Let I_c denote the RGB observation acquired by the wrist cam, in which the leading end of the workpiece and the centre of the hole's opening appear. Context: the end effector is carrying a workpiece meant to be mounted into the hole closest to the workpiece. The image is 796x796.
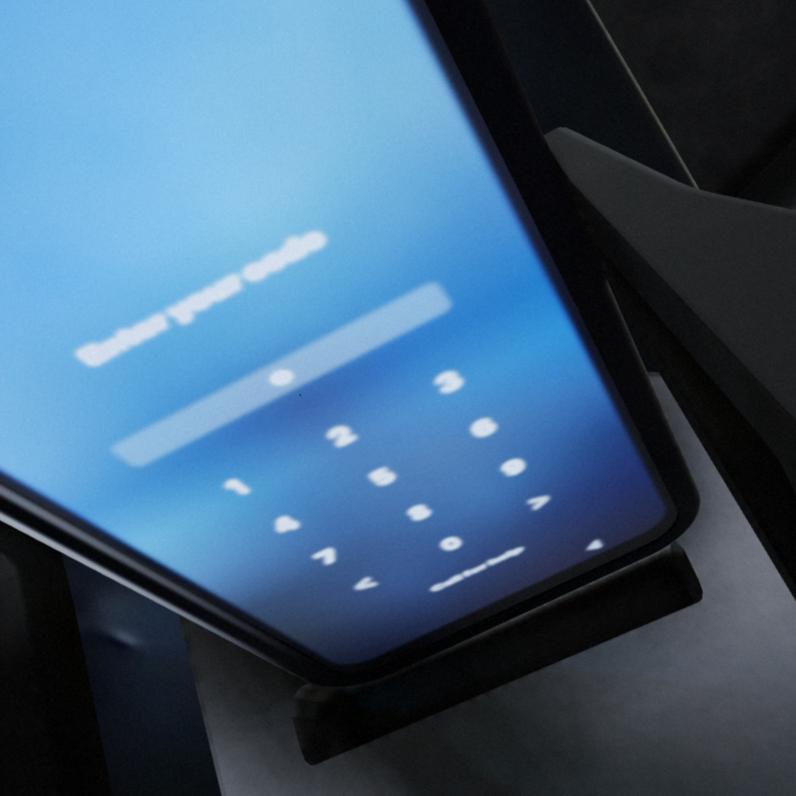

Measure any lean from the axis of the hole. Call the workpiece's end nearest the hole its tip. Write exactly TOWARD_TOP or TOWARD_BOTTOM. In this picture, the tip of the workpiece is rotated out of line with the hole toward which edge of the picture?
TOWARD_BOTTOM
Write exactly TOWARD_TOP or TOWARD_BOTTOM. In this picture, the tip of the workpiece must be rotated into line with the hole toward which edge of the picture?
TOWARD_TOP
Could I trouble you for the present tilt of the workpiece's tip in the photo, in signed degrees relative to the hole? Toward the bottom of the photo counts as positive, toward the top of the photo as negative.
+11°
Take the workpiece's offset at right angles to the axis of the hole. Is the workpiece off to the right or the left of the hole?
It's off to the right.
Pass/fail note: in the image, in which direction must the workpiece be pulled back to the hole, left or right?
Left
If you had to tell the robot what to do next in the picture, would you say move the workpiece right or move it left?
I'd say move it left.
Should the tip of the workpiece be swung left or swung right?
It should be swung left.
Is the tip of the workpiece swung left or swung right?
It's swung right.
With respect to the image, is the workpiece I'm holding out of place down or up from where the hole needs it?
up
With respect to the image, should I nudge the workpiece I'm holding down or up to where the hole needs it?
down
